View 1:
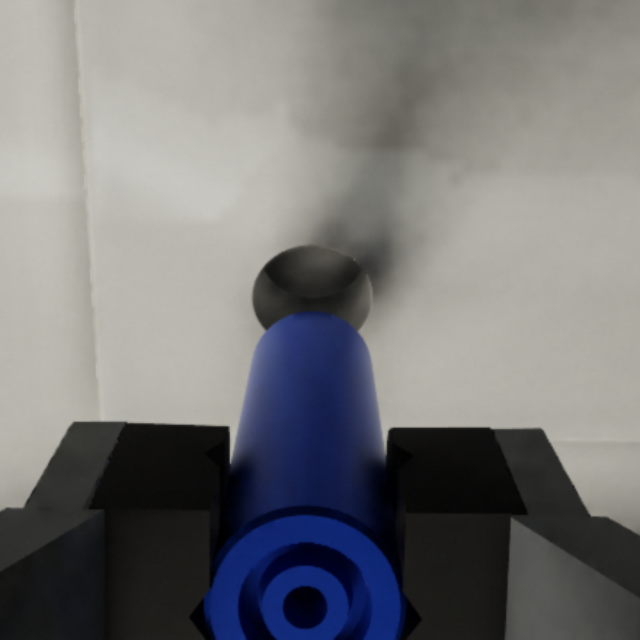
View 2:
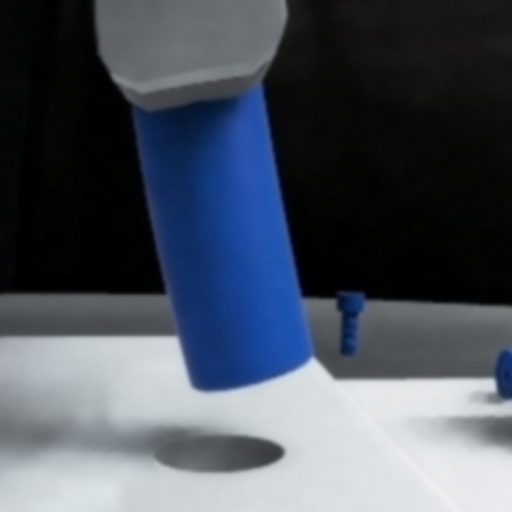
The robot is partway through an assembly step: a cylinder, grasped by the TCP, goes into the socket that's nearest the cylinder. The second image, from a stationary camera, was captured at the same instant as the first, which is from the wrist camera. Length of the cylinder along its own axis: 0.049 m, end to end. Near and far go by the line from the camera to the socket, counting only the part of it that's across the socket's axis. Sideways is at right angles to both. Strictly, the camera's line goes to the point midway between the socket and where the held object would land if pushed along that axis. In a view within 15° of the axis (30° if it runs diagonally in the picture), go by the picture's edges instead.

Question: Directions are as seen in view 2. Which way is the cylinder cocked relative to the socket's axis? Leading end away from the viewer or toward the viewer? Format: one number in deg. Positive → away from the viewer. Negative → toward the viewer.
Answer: 1.0

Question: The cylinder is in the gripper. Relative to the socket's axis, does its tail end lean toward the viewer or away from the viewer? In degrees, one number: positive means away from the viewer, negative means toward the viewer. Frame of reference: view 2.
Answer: -1.0

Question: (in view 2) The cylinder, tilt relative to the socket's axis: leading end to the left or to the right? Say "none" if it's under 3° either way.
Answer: right

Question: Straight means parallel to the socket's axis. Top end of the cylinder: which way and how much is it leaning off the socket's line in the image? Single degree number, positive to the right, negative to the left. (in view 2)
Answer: -14.8°

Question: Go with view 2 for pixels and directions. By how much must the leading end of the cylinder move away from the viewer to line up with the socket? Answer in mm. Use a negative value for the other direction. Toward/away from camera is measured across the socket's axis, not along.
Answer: -0.2

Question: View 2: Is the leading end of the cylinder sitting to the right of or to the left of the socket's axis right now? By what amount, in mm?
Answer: right, 4.5 mm

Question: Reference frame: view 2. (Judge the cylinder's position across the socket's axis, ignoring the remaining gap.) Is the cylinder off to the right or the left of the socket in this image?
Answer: The right
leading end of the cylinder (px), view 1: (311, 369)
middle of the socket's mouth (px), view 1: (312, 298)
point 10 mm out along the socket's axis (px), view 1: (311, 340)
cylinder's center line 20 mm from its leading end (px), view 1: (309, 438)
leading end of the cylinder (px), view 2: (253, 372)
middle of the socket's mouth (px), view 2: (219, 451)
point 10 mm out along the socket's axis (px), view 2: (217, 372)
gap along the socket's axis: 10.0 mm
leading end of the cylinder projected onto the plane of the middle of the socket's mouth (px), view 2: (253, 450)
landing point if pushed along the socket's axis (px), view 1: (312, 326)
